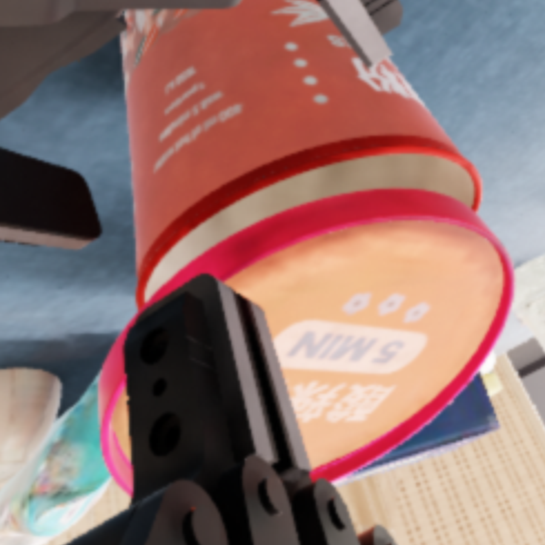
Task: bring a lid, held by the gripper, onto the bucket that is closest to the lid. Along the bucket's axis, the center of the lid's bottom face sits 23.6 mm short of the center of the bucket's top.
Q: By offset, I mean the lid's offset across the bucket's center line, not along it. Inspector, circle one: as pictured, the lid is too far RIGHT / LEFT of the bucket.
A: Left
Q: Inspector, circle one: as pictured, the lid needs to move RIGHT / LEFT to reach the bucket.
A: Right
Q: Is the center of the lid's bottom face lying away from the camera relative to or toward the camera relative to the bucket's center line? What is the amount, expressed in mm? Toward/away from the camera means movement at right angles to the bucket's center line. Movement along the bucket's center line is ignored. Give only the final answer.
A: Away, 0.8 mm
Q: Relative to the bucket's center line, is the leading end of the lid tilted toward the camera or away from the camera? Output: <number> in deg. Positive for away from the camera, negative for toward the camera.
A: +14
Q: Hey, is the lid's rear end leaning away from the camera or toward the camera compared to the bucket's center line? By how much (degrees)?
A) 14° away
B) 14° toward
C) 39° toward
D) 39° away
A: B
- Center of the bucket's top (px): (318, 263)
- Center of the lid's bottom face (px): (313, 346)
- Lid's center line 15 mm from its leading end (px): (332, 391)
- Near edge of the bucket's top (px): (290, 170)
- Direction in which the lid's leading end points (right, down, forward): [-0.34, -0.61, 0.72]
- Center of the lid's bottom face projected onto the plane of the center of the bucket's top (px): (288, 276)
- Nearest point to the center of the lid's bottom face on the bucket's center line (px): (345, 333)
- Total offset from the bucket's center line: 10.3 mm
